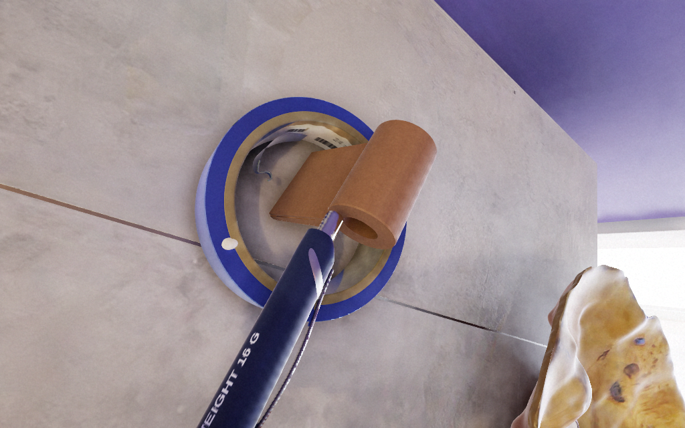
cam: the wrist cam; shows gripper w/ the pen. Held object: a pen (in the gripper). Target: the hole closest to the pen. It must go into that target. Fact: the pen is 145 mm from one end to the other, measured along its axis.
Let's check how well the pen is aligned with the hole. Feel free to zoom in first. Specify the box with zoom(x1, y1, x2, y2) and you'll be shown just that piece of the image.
zoom(230, 140, 400, 310)
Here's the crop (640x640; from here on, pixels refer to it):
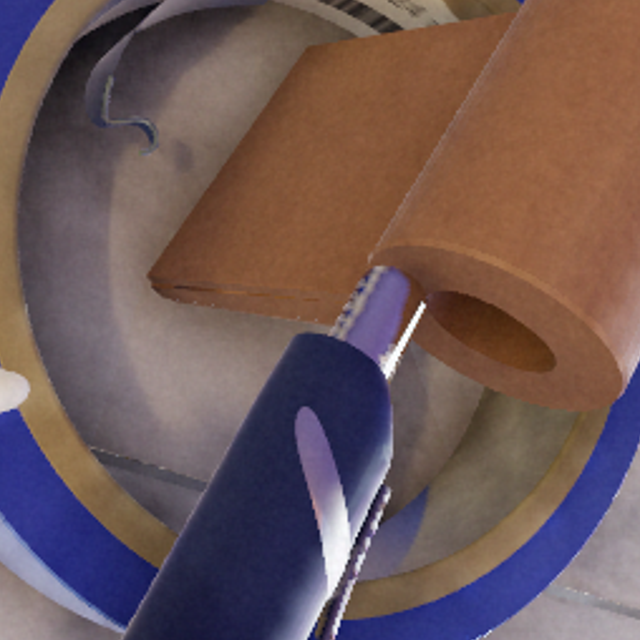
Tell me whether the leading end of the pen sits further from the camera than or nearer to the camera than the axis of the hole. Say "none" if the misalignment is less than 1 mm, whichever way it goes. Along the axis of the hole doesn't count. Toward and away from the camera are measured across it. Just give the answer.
nearer
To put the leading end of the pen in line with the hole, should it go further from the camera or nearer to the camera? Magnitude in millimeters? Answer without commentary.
5 mm further
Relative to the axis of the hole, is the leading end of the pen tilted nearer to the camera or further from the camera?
further
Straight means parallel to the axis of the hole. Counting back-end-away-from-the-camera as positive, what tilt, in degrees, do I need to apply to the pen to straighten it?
7 degrees
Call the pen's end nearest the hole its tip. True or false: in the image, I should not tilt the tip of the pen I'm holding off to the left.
True
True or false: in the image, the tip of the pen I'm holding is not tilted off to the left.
False
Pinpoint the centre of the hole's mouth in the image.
(490, 332)
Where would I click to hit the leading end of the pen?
(400, 280)
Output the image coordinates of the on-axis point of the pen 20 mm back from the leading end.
(297, 474)
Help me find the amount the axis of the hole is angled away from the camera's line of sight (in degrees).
67
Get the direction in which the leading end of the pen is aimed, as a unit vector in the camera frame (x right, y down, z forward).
[0.39, -0.76, 0.52]
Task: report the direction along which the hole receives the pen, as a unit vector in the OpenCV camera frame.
[0.46, -0.79, 0.41]
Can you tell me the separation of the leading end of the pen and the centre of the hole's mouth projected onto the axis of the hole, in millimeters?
2
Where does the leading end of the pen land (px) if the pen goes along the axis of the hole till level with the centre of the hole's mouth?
(410, 263)
